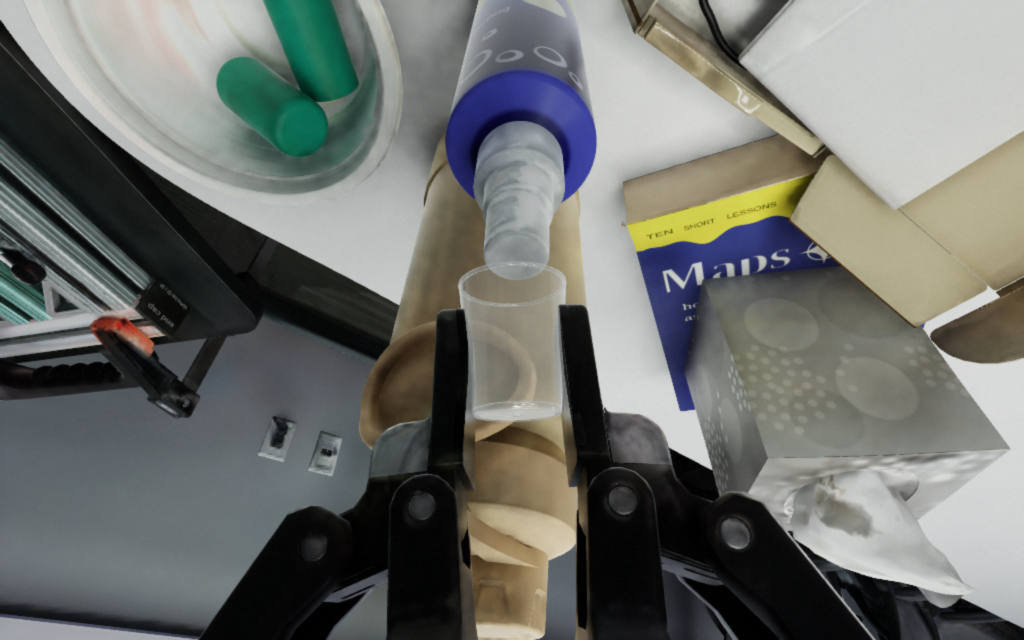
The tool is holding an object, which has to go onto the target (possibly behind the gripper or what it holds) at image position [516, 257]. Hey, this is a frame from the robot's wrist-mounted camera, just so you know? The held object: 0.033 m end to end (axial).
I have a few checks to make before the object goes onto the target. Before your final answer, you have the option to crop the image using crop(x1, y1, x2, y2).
crop(390, 200, 660, 470)
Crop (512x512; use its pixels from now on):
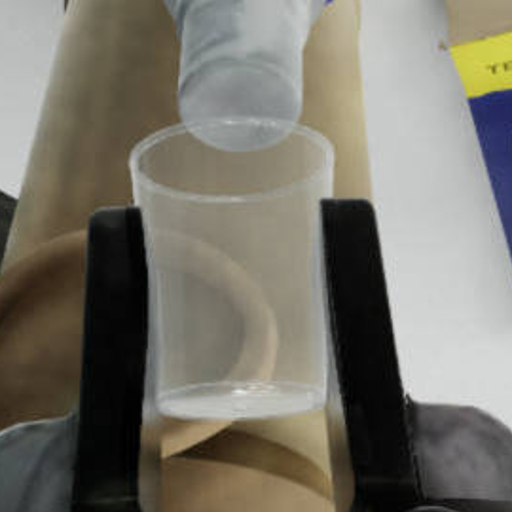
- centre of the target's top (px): (239, 108)
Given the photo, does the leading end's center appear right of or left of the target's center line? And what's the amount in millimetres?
left, 1 mm
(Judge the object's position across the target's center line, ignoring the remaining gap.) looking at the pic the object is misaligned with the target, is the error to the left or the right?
to the left
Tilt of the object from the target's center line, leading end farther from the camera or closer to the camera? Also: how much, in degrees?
closer, 22 degrees
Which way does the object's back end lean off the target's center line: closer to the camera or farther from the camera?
farther
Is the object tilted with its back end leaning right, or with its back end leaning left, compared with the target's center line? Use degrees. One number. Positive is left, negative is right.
-4
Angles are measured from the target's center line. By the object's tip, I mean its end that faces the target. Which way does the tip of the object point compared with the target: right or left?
Left
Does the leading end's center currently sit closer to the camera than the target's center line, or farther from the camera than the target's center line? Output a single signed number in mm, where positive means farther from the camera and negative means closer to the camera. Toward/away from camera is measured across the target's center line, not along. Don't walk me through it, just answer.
3
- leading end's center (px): (231, 160)
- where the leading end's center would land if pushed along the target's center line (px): (233, 122)
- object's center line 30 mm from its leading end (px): (240, 382)
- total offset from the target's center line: 3 mm
